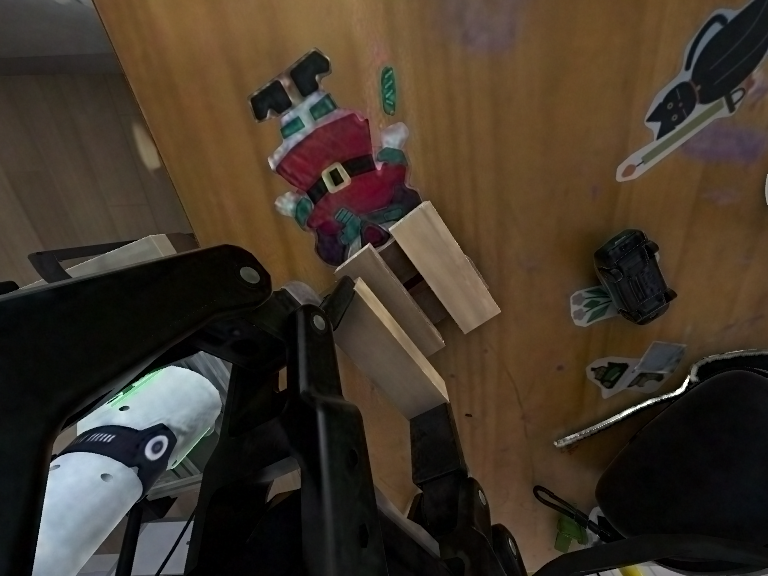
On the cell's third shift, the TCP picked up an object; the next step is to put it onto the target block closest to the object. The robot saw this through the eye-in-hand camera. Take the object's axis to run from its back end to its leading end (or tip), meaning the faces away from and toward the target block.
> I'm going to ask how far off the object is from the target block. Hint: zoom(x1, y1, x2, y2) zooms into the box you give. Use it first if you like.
zoom(250, 230, 490, 470)
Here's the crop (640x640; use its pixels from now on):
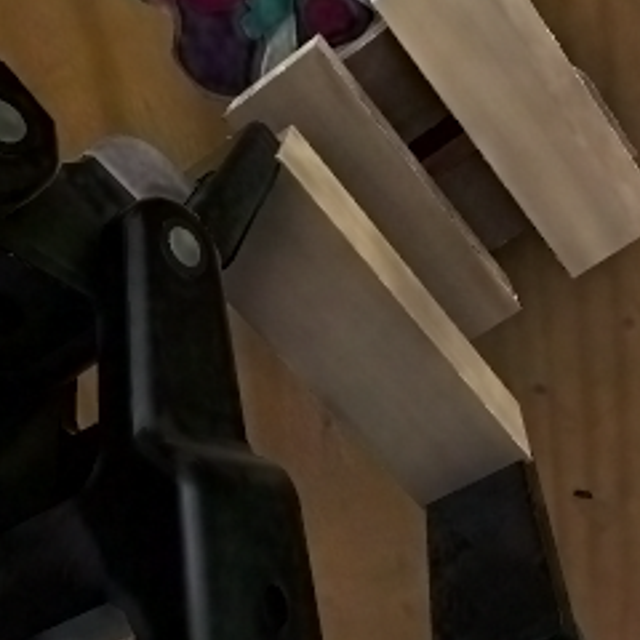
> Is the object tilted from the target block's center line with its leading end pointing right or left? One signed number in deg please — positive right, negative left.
+4
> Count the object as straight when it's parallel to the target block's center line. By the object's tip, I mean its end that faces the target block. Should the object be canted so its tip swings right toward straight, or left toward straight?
Left
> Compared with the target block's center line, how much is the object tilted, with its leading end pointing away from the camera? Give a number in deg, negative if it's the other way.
-3
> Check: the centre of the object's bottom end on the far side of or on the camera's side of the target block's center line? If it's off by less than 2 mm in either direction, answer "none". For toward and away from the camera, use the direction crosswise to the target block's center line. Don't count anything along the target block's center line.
far side
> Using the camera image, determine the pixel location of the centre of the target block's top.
(380, 218)
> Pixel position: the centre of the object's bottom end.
(363, 305)
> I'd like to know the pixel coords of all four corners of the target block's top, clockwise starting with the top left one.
(218, 117), (317, 41), (524, 309), (433, 366)
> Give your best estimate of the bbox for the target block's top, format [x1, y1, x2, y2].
[218, 41, 524, 366]
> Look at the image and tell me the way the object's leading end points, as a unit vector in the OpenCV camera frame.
[0.06, -0.37, 0.93]
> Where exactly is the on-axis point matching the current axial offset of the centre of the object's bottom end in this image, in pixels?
(385, 253)
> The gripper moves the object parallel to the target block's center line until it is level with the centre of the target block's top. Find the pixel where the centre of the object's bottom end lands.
(362, 266)
